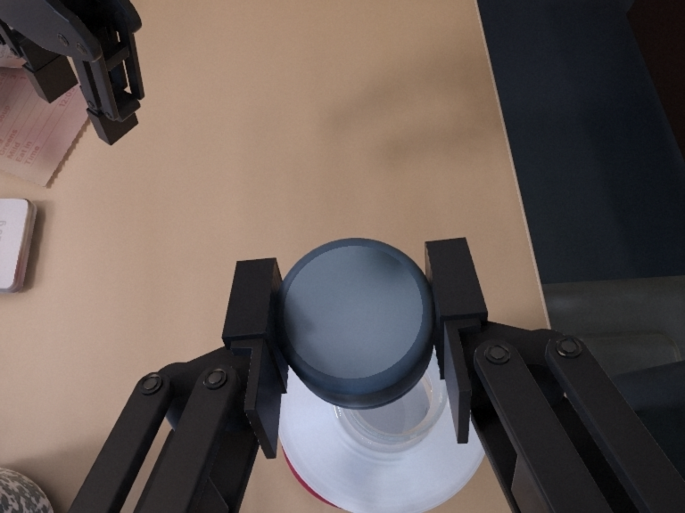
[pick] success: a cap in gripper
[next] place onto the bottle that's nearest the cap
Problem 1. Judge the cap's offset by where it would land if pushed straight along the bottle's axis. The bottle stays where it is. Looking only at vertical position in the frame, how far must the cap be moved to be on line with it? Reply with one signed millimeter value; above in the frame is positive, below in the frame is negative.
-8.8 mm
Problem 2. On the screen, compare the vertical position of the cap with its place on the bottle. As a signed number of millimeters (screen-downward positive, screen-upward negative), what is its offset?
-8.8 mm
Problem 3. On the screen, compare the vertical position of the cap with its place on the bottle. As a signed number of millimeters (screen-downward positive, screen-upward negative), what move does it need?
+8.8 mm
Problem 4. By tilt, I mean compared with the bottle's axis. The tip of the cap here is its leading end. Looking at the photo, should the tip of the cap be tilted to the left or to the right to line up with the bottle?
To the left.
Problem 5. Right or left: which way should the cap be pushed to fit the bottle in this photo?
It should be pushed to the right.
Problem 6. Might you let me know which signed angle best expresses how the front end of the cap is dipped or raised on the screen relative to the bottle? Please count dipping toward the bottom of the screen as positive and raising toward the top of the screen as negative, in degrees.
+6°
